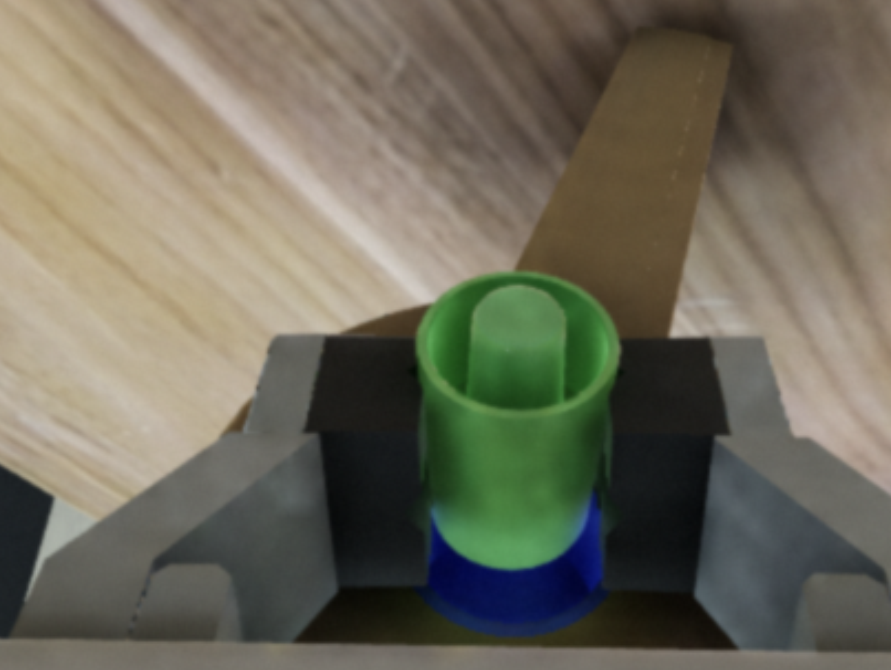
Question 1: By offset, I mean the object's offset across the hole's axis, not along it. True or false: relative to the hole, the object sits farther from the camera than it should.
True

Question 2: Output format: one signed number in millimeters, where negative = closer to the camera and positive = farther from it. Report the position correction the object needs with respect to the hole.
-2

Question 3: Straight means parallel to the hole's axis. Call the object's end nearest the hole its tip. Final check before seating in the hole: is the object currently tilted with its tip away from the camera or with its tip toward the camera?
It is tilted with its tip 2° toward the camera.

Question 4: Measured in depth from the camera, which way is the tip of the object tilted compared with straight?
Toward the camera

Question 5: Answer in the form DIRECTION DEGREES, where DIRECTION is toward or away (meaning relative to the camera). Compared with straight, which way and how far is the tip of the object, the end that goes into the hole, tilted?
toward 2
